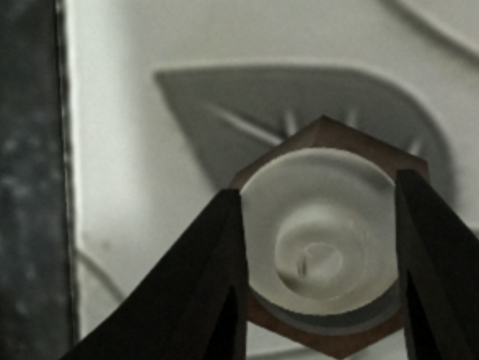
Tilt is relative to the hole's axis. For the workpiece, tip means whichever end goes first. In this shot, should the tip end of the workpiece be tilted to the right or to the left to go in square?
It should be tilted to the right.

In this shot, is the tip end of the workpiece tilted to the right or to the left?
It's tilted to the left.

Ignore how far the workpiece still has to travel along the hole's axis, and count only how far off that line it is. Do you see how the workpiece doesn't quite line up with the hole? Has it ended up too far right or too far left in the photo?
It's ended up too far left.

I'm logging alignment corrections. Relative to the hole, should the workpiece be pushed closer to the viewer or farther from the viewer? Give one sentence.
It should be pushed farther from the viewer.

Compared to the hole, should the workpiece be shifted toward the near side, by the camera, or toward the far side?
Toward the far side, 14.1 mm.
